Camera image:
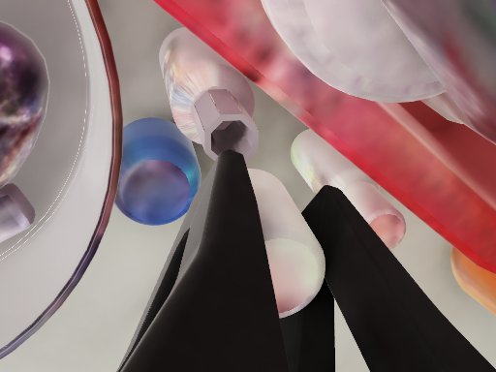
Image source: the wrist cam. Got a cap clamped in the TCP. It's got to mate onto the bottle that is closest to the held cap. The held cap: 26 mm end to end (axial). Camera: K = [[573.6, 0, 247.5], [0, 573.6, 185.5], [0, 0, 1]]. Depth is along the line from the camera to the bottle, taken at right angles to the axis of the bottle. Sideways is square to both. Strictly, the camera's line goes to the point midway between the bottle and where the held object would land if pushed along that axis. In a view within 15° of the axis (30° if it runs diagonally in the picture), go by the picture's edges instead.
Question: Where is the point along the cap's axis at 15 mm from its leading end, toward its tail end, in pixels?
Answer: [261, 243]
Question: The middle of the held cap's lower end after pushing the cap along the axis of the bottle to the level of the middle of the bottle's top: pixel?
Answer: [229, 169]
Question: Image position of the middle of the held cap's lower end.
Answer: [245, 206]
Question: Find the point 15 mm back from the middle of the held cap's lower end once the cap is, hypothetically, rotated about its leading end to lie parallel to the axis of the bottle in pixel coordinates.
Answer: [261, 243]
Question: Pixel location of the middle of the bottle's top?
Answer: [231, 140]
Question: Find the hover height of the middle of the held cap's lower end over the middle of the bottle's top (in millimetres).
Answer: 19.7
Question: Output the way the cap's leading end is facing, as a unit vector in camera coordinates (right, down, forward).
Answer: [-0.18, -0.39, 0.90]
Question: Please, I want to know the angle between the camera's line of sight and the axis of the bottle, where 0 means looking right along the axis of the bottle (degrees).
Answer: 21
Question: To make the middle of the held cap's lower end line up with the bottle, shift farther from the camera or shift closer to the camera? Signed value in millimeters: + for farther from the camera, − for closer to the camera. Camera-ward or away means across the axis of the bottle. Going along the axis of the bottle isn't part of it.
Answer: -6.0
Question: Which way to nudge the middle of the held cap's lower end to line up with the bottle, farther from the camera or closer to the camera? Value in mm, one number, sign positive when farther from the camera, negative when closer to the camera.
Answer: -6.0
